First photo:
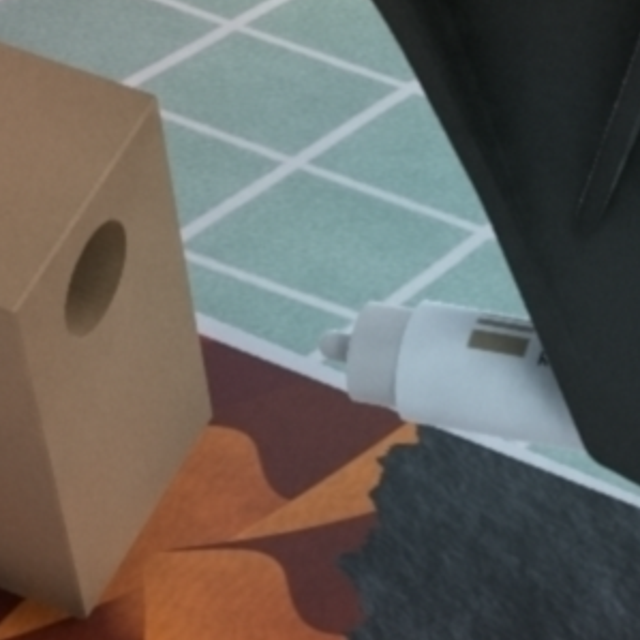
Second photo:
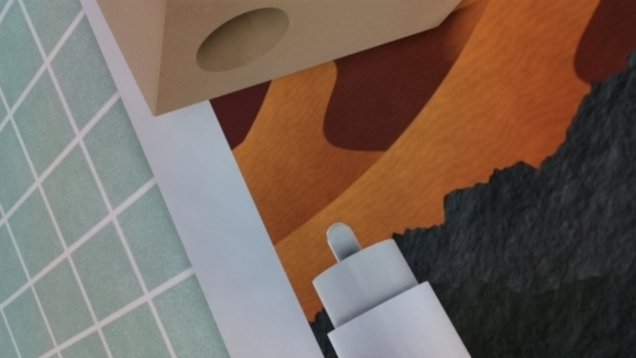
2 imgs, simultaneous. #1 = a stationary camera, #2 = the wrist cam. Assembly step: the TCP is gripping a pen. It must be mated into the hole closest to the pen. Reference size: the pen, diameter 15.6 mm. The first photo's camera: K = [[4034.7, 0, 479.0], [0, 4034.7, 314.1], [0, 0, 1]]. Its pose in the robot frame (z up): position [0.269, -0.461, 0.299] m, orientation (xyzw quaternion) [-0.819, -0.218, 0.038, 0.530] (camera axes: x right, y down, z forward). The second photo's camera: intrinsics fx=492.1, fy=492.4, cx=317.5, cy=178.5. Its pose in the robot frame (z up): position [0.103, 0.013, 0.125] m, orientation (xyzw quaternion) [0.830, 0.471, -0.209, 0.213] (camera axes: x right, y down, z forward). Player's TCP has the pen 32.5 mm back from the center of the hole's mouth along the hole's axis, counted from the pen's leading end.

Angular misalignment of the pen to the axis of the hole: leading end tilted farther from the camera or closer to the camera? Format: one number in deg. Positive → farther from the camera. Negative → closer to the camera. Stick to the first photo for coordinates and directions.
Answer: -1
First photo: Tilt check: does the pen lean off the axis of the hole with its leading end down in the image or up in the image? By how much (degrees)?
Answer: 9° down
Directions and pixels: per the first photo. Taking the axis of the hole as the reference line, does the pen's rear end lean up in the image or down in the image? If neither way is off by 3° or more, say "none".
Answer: Up
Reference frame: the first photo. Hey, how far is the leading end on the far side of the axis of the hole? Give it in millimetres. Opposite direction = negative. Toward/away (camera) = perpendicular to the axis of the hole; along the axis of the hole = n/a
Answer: -0.9
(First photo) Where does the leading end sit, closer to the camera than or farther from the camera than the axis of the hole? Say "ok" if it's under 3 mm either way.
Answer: ok
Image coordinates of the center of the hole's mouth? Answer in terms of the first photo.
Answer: x=95, y=278
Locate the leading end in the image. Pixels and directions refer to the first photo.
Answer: x=319, y=342
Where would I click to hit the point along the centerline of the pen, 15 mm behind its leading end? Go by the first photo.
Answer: x=429, y=362
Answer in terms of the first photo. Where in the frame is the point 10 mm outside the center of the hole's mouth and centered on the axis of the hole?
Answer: x=162, y=302
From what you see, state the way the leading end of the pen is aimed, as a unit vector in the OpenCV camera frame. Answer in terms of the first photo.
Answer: [-0.95, -0.17, 0.28]
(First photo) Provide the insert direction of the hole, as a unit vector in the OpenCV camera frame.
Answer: [-0.90, -0.32, 0.29]
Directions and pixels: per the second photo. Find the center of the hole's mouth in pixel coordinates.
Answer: x=243, y=41
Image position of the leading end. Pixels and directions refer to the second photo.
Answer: x=333, y=224
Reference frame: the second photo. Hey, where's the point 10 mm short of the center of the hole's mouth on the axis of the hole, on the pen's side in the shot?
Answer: x=272, y=94
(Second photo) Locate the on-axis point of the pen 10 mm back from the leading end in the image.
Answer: x=366, y=286
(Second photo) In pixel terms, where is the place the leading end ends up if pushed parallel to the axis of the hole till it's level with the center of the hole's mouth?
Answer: x=235, y=40
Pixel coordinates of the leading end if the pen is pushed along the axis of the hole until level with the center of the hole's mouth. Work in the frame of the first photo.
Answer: x=98, y=263
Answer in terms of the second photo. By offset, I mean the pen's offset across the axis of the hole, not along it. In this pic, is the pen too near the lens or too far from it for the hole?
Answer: Too near
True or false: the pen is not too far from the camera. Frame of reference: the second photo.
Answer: True
